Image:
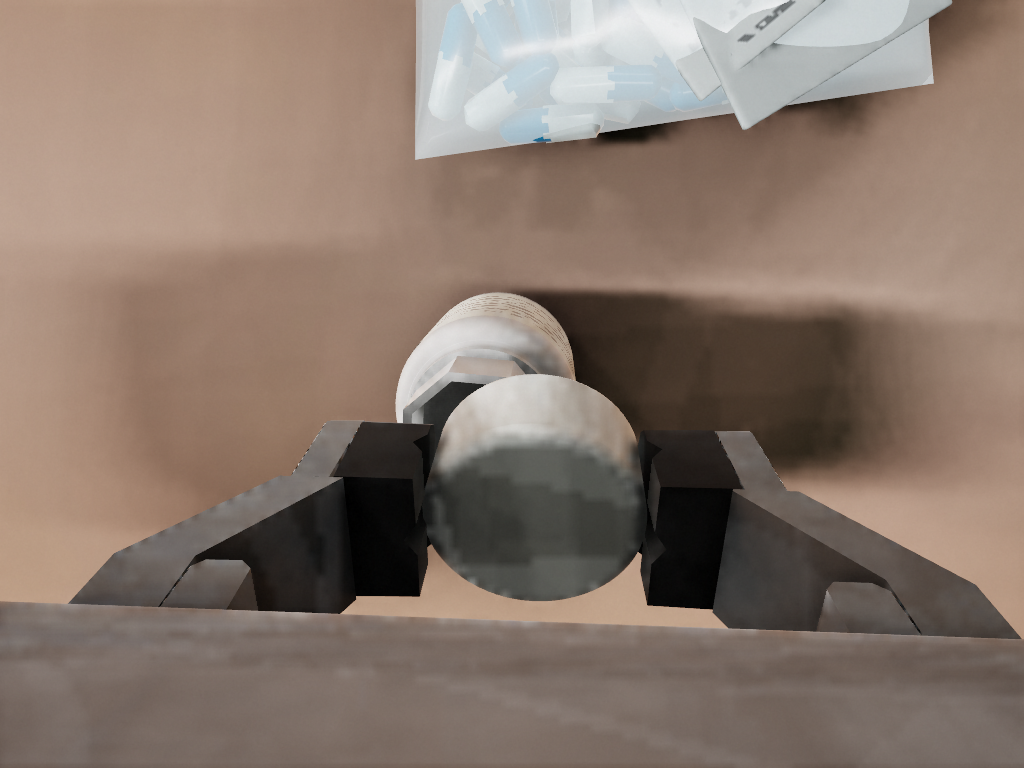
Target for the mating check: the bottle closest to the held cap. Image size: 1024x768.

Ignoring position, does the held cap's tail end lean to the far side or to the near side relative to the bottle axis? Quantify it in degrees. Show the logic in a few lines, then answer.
Leading end at [537, 460]
10 mm back along its center line: [534, 504]
If it were straight, that would be at [536, 488]
The difference has a component of 16.8 px to the far side
At about 6.82 px/mm, that's 16.8 / 6.82 = 2.5 mm
Its tail end leans asin(2.5 / 10) = 14° that way, so its leading end points to the near side
Answer: Far side, 14°
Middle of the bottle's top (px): [474, 445]
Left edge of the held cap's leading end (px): [439, 443]
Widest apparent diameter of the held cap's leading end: 200 px
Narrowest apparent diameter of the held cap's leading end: 162 px
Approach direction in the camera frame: [0.06, -0.27, 0.96]
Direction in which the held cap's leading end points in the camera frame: [0.08, -0.50, 0.86]
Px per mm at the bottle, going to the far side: 6.0
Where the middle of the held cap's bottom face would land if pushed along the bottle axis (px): [538, 450]
